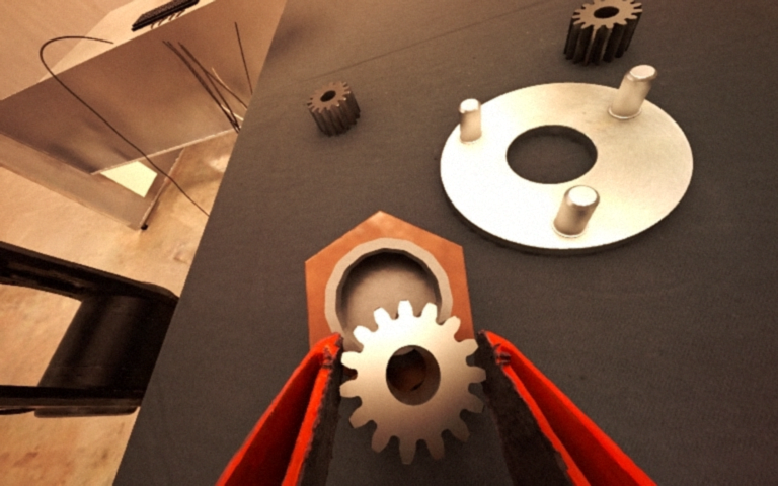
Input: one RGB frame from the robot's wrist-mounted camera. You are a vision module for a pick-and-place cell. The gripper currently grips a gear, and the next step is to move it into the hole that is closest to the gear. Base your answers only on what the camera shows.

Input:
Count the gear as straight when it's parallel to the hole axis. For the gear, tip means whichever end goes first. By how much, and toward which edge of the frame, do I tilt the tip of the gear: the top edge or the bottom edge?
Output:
13° toward the top edge

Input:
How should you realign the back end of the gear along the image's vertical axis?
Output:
Tilt it down

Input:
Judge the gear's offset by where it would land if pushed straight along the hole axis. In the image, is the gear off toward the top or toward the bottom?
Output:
Bottom

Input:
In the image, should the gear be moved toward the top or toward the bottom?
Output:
Top

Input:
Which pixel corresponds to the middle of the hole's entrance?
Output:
[388, 300]

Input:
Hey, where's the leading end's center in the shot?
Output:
[406, 368]

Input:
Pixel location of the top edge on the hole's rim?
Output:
[388, 247]

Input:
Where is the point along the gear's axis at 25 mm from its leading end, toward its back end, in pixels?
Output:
[412, 374]

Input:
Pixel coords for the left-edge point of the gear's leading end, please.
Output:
[348, 369]

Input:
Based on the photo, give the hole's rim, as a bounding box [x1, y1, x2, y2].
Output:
[335, 248, 441, 356]

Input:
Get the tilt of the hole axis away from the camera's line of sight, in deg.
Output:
4°

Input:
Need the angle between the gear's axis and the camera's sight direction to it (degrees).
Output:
5°

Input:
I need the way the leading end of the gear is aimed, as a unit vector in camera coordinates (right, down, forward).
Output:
[-0.02, 0.35, 0.94]

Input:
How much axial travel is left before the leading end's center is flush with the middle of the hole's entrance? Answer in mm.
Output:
Can't tell exactly from nearly end-on: roughly 0 to 9 mm. A look from the side would settle it.

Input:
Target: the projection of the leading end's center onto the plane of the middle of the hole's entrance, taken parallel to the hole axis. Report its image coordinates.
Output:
[405, 363]
